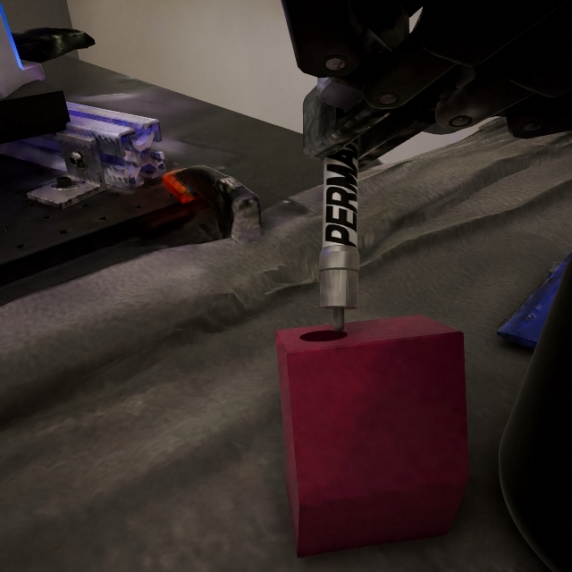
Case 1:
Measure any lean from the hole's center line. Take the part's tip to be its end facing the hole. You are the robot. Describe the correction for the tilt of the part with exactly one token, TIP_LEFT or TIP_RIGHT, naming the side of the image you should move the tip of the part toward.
TIP_RIGHT
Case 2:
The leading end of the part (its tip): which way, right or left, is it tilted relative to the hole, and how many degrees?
Left, 5°
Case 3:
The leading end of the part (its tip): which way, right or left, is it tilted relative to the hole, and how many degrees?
Left, 5°
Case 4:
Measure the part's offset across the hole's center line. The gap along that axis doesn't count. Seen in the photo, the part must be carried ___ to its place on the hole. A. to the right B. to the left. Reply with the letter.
B
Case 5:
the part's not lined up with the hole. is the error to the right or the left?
to the right
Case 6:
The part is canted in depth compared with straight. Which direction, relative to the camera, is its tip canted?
Toward the camera
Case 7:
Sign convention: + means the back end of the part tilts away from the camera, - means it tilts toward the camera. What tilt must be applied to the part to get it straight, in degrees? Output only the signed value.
-16
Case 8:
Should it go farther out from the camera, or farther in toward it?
Farther in toward the camera, 2.7 mm.
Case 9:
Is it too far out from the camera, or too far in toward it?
Too far out from the camera, 2.7 mm.
